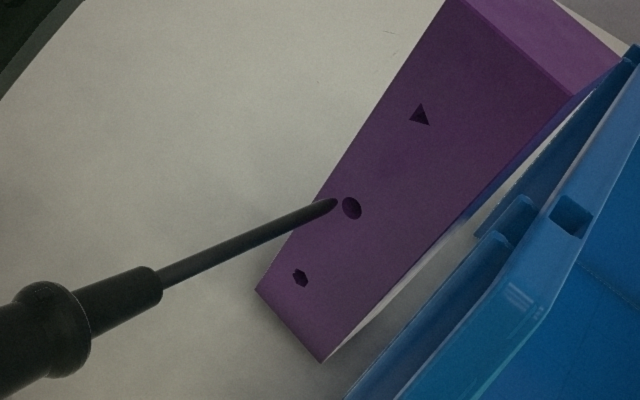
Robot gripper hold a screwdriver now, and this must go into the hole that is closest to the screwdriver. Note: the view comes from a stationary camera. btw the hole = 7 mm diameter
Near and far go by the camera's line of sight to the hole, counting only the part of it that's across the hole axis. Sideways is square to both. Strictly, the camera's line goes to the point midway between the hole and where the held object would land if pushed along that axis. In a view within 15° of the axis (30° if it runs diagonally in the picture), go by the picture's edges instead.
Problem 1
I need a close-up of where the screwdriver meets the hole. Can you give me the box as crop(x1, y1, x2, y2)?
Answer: crop(250, 140, 410, 300)
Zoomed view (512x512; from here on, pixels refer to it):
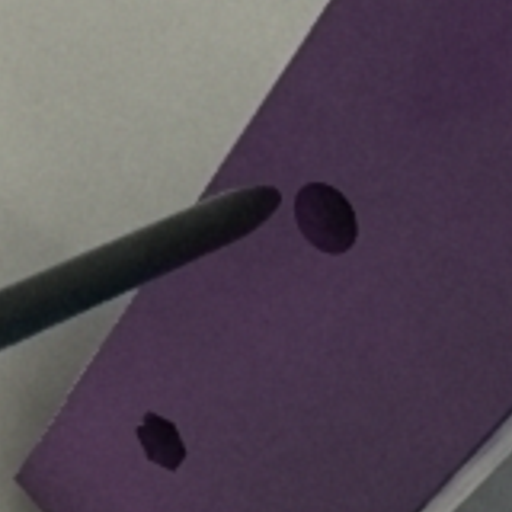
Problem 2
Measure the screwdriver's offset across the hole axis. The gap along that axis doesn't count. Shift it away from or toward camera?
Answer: Away
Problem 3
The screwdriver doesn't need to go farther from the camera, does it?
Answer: Yes, it does.
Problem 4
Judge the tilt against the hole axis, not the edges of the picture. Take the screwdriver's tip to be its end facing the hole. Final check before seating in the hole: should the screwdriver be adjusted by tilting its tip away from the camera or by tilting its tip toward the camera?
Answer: It should be adjusted by tilting its tip 7° toward the camera.
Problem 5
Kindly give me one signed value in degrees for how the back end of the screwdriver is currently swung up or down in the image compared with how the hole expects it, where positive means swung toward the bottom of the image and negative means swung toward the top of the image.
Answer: -4°
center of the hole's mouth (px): [325, 218]
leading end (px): [275, 196]
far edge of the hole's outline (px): [301, 233]
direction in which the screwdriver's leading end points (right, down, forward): [0.57, -0.25, 0.78]
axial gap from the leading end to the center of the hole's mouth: 0.0094 m
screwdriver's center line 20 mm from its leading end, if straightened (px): [121, 289]
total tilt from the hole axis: 8°
